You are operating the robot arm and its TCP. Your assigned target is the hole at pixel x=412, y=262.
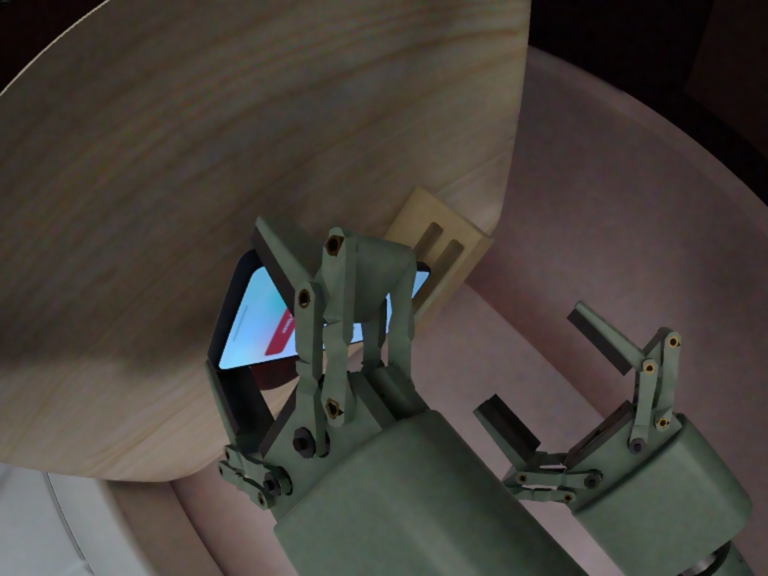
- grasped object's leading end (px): (405,300)
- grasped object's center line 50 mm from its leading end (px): (368,304)
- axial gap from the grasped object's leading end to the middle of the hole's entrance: 1.4 mm
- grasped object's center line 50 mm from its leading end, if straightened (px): (367,303)
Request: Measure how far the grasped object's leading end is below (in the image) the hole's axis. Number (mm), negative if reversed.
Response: +31.3
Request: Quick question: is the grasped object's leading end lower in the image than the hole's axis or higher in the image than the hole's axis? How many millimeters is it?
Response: lower, 31.3 mm
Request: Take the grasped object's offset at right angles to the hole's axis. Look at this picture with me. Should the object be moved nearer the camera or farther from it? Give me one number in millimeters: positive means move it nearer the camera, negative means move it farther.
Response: +5.3 mm
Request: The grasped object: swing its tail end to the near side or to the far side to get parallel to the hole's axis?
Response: far side
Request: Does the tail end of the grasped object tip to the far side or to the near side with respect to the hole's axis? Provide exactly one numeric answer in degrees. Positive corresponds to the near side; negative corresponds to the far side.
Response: +2
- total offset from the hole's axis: 31.7 mm
